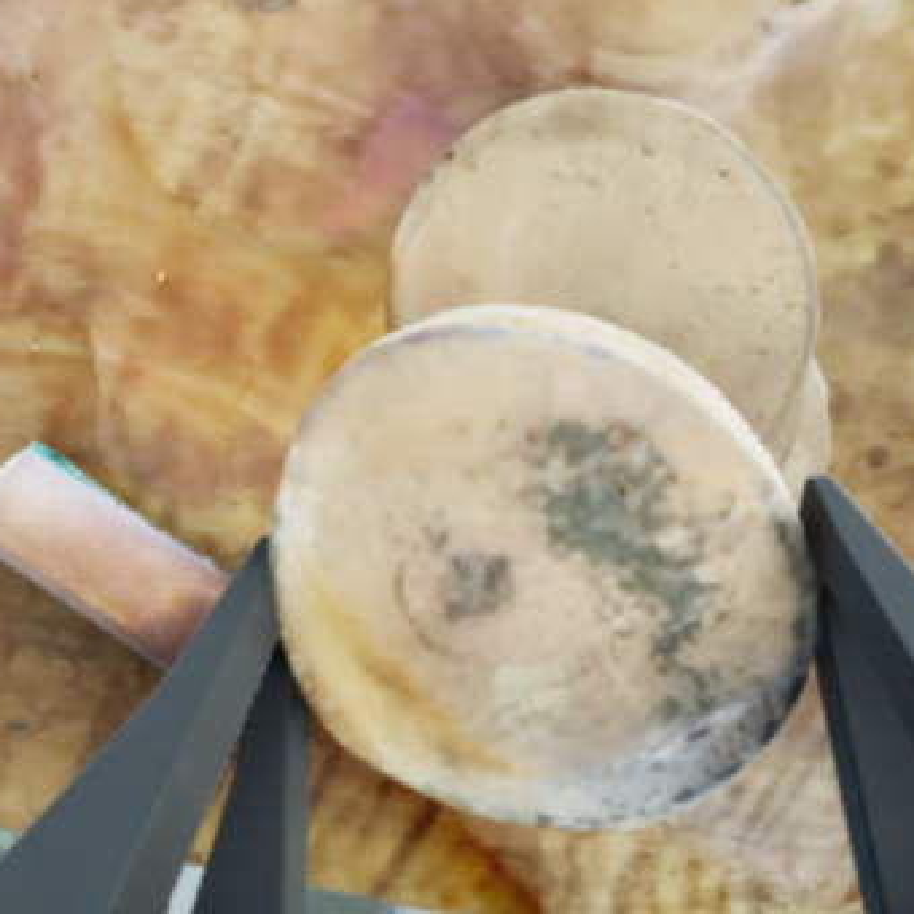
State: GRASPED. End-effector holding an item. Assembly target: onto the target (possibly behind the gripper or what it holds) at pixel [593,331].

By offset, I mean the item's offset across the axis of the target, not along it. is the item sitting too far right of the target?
no
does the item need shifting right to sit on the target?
yes
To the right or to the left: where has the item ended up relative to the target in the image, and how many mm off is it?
To the left, 5.8 mm
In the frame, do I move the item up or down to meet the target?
up
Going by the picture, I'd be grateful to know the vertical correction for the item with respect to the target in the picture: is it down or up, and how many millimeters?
Up, 31.5 mm
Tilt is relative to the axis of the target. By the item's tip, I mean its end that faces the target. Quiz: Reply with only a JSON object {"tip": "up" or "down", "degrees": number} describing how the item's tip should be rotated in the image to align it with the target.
{"tip": "down", "degrees": 3}
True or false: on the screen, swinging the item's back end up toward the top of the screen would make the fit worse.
False
